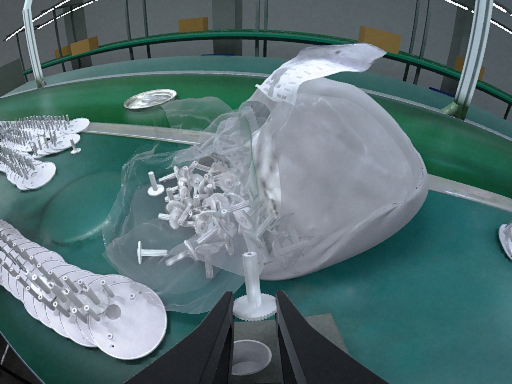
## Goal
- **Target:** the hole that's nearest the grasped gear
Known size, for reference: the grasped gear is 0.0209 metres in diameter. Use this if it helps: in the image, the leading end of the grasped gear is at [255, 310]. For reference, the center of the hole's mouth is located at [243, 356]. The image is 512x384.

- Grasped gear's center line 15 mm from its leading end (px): [252, 281]
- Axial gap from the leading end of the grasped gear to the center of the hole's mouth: 28.2 mm
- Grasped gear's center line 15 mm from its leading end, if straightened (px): [252, 280]
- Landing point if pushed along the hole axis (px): [260, 354]

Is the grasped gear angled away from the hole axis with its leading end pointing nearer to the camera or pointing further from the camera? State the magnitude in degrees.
1° further
